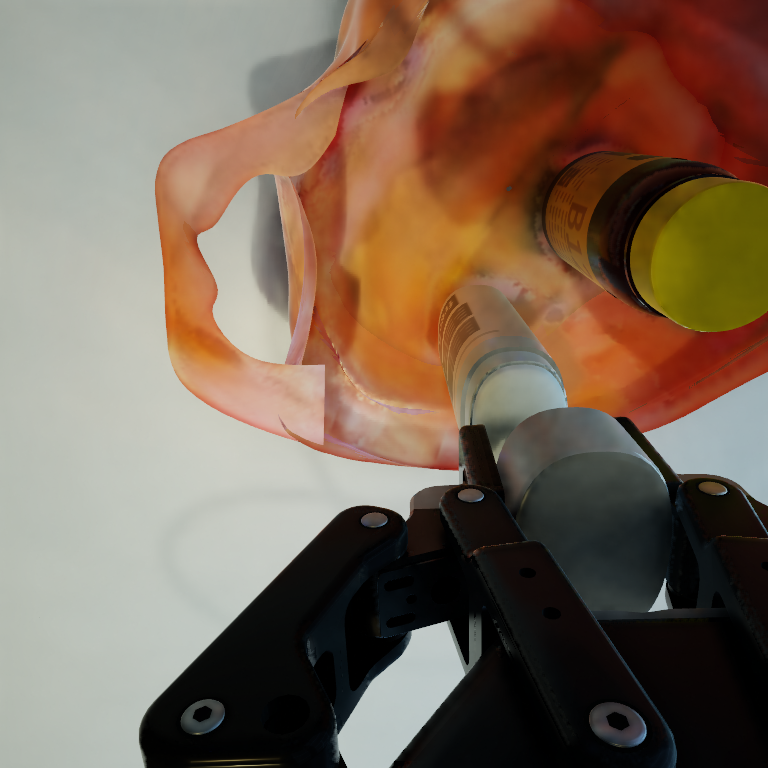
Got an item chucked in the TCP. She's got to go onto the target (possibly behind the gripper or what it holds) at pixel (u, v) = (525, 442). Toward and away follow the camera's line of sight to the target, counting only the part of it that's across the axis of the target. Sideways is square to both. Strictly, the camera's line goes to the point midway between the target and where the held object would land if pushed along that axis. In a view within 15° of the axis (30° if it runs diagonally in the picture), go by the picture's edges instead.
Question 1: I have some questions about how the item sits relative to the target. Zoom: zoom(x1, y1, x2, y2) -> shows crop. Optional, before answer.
zoom(450, 380, 710, 640)
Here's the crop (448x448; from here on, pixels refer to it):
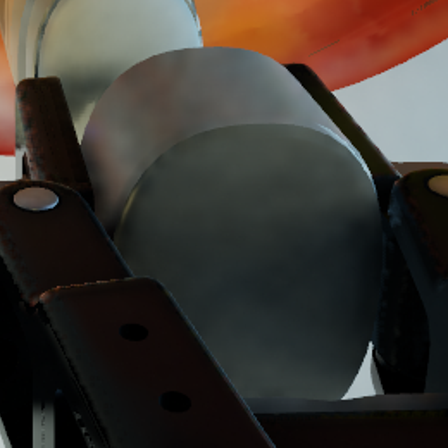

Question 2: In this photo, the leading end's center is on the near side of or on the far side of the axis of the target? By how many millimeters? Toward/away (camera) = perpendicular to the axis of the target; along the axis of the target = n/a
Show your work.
Leading end at [195, 203], target at [130, 107]
Gap along the axis ≈ 36.2 mm
Pushed straight on, it lands at [135, 86]
Its miss has a component of 17.1 px to the near side
Scale that way ≈ 5.59 px/mm
Offset = 17.1 / 5.59 = 3.1 mm
=> Near side, 3.1 mm
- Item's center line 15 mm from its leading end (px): [229, 267]
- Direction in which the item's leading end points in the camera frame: [0.00, -0.34, 0.94]
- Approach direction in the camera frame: [-0.01, -0.35, 0.94]
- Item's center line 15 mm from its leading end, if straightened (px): [229, 269]
